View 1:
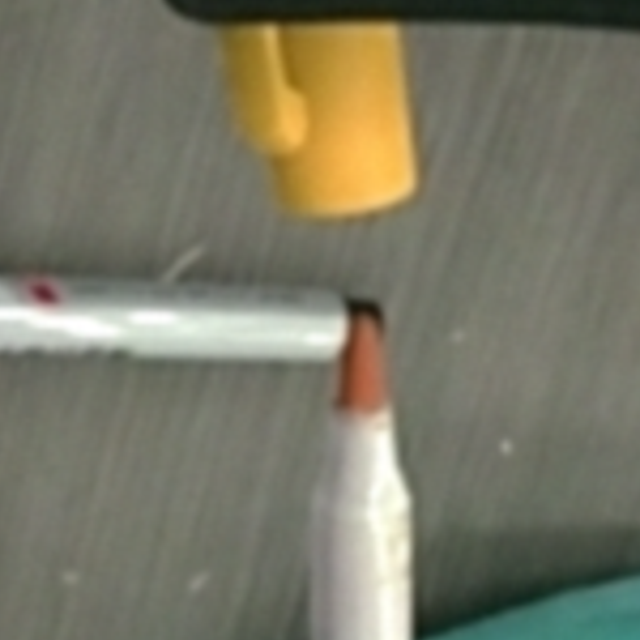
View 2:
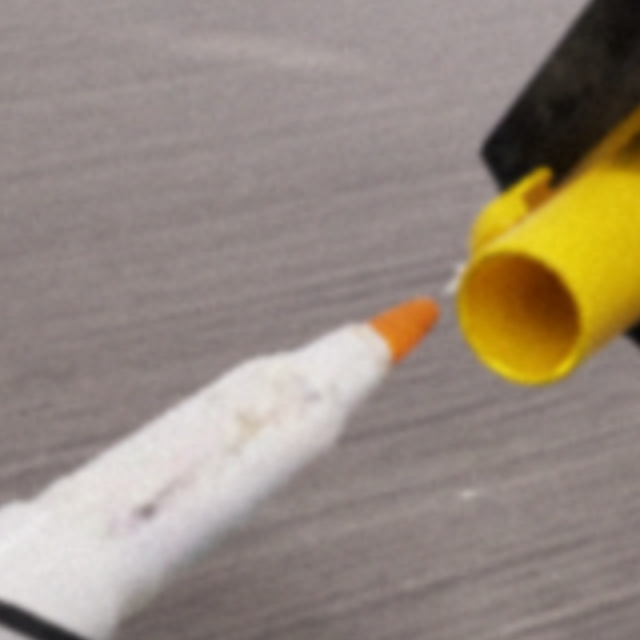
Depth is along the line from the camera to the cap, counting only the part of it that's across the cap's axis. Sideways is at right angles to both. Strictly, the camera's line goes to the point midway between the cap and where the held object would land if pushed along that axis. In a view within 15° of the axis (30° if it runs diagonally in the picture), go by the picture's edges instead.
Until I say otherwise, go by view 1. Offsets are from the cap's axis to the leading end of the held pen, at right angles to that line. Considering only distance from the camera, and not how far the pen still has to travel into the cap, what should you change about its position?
Move it farther from the camera
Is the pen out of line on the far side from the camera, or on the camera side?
On the camera side, 4.2 mm.
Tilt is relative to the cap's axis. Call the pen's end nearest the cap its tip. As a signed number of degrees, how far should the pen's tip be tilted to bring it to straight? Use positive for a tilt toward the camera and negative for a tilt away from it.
-2°
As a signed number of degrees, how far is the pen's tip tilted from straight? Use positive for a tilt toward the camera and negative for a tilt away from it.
+2°
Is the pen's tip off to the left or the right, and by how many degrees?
The right, 8°
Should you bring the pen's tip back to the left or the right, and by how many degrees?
The left, 8°
